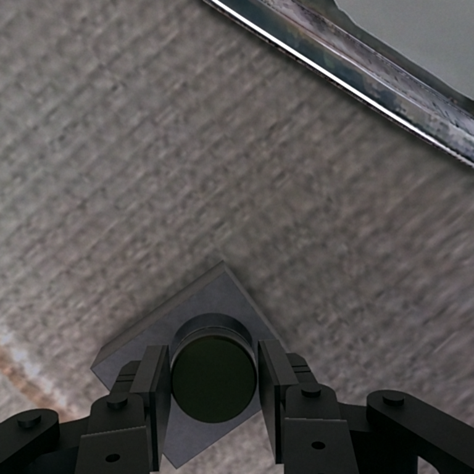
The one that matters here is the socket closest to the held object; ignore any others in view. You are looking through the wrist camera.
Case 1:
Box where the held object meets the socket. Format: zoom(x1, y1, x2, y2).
zoom(130, 250, 310, 430)
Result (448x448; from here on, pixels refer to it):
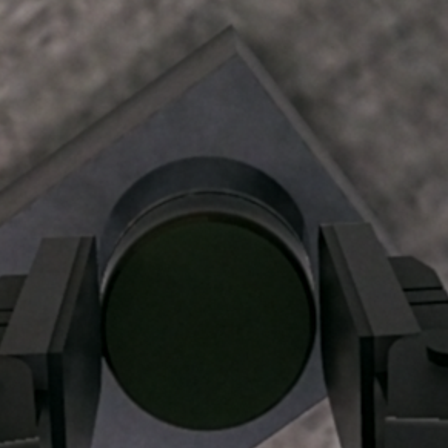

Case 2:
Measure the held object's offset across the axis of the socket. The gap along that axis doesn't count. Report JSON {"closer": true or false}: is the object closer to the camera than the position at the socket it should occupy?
{"closer": true}

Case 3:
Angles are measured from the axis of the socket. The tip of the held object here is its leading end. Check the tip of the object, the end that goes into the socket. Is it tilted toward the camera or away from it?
Away from it

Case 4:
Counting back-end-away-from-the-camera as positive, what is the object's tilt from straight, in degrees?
-11 degrees

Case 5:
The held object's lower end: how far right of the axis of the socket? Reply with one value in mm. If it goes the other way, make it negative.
0.2

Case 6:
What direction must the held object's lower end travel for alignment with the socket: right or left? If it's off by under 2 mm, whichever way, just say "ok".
ok

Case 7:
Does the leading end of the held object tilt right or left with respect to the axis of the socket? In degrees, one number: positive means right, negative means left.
1
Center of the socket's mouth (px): (205, 257)
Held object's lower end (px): (208, 291)
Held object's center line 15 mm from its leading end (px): (208, 318)
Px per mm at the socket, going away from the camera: 5.6
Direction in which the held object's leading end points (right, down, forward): [-0.05, 0.04, 1.00]
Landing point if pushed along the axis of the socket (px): (205, 239)
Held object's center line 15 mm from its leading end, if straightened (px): (211, 339)
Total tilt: 11°
